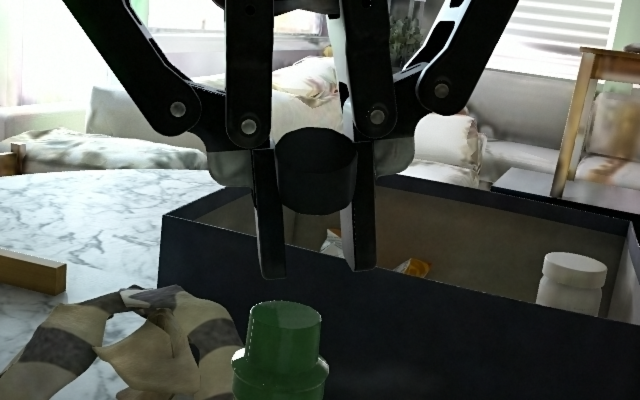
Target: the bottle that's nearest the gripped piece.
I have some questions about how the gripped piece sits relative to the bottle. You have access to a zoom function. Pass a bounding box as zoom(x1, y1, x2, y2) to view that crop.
zoom(140, 100, 410, 370)
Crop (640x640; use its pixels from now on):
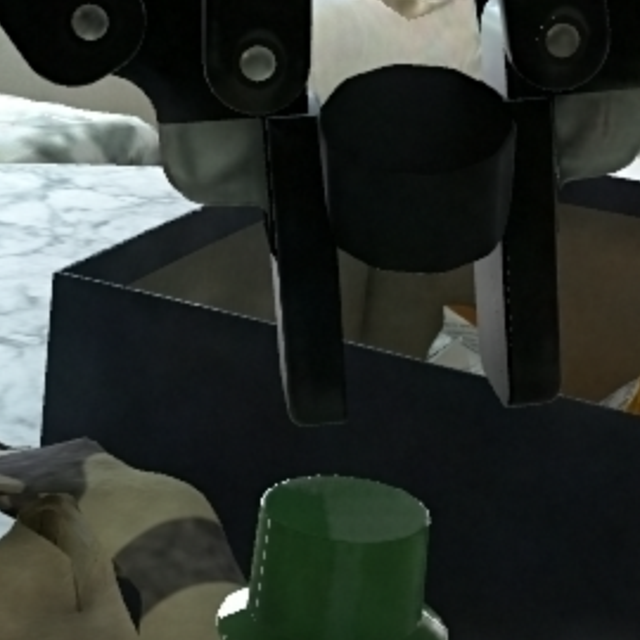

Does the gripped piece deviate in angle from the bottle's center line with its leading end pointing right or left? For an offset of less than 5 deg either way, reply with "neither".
neither

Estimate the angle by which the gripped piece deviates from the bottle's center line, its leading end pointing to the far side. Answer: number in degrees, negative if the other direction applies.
25

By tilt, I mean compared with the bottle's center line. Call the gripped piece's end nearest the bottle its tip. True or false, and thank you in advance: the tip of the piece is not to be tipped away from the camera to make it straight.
True

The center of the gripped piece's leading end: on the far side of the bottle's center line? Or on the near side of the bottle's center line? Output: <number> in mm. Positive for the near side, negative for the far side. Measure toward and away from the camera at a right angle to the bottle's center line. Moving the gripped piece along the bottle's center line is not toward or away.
-10.0

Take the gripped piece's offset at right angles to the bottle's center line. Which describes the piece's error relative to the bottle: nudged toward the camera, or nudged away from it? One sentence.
It's nudged away from the camera.

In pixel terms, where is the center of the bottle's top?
(345, 507)

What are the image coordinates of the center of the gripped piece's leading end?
(414, 215)

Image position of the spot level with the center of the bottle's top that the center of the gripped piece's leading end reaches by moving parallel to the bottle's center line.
(383, 480)

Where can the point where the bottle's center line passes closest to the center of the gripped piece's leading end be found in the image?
(376, 232)
